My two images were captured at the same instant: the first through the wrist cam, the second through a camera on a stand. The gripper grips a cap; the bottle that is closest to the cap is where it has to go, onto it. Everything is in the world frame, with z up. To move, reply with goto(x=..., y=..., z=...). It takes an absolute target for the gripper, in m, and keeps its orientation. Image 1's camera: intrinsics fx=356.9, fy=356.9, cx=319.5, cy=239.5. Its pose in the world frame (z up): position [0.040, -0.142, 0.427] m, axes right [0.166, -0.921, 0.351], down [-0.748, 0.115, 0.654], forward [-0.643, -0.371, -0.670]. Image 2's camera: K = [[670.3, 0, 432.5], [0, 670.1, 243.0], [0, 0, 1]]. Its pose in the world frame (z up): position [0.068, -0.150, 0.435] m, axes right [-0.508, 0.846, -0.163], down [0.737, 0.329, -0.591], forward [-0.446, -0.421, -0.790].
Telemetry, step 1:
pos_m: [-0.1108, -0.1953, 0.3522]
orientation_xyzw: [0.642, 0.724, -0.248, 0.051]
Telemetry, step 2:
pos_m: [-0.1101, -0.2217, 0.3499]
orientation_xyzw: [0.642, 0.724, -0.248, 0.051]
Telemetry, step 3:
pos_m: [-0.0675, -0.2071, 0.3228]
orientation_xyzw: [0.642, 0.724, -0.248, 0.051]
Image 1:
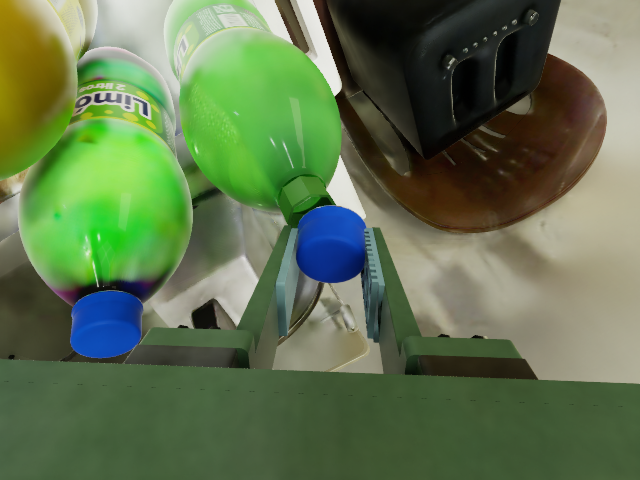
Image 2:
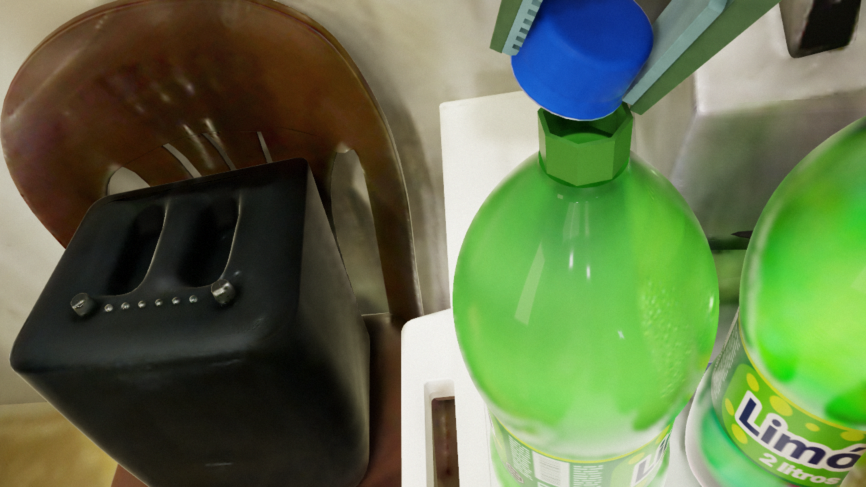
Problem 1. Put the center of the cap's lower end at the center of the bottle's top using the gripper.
goto(x=-0.0664, y=-0.2020, z=0.3108)

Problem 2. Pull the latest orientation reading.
[0.642, 0.724, -0.248, 0.051]
